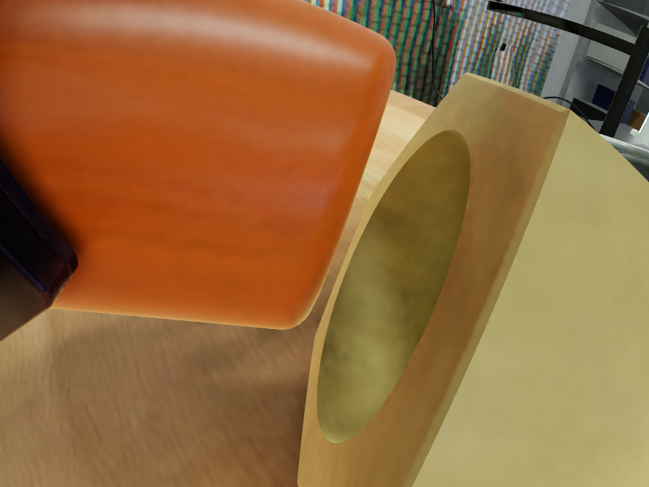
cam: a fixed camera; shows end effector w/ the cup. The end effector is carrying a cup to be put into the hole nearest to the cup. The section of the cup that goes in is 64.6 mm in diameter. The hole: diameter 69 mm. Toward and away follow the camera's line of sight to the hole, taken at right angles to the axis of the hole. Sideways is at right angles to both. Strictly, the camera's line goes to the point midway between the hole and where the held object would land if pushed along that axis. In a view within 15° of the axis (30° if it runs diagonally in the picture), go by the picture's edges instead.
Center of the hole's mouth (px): (373, 278)
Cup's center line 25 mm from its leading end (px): (217, 152)
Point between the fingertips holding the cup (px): (167, 195)
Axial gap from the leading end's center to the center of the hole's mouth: 14 mm
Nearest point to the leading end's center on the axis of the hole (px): (312, 255)
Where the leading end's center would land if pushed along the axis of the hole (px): (408, 214)
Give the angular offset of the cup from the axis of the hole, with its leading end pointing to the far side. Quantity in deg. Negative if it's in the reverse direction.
-1
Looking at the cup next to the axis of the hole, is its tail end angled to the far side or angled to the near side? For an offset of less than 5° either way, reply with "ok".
ok
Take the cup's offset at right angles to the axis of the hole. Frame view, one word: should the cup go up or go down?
down
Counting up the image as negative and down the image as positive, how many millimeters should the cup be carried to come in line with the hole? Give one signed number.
+15 mm
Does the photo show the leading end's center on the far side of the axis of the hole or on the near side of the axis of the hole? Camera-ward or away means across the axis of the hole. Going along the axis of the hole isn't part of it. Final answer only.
Near side
